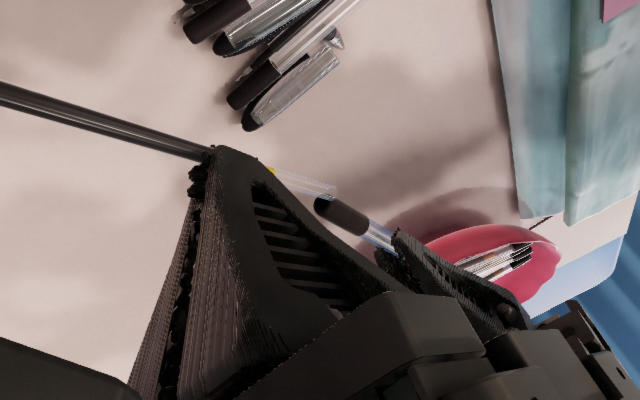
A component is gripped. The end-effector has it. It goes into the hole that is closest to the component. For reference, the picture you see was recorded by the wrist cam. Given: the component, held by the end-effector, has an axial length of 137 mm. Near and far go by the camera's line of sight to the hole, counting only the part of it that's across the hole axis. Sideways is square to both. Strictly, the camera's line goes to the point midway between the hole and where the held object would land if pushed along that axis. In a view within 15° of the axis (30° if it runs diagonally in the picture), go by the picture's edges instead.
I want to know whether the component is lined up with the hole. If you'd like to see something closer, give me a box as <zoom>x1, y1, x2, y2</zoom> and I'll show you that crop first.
<zoom>280, 120, 390, 230</zoom>
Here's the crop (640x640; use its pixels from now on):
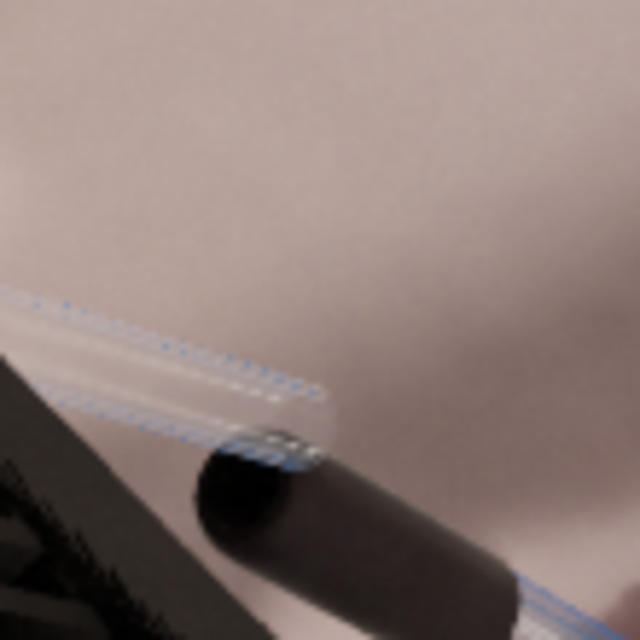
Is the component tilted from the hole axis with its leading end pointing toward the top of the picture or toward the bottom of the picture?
Up
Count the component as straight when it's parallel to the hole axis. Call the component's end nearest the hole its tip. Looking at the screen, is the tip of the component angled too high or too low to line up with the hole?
Too high
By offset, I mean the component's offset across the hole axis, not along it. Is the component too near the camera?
Yes
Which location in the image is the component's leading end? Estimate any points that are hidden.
(304, 427)
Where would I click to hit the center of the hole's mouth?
(243, 486)
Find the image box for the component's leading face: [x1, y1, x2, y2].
[270, 384, 337, 471]
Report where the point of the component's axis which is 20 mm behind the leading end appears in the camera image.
(83, 361)
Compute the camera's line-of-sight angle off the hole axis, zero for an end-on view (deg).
44.3°
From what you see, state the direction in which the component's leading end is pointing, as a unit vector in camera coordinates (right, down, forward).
[0.66, 0.18, 0.73]
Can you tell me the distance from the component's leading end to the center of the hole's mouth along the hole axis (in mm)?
2 mm
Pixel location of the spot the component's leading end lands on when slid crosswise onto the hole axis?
(220, 472)
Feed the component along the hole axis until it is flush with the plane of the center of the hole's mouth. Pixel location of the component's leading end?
(326, 442)
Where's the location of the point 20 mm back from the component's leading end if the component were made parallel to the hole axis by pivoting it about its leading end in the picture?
(102, 301)
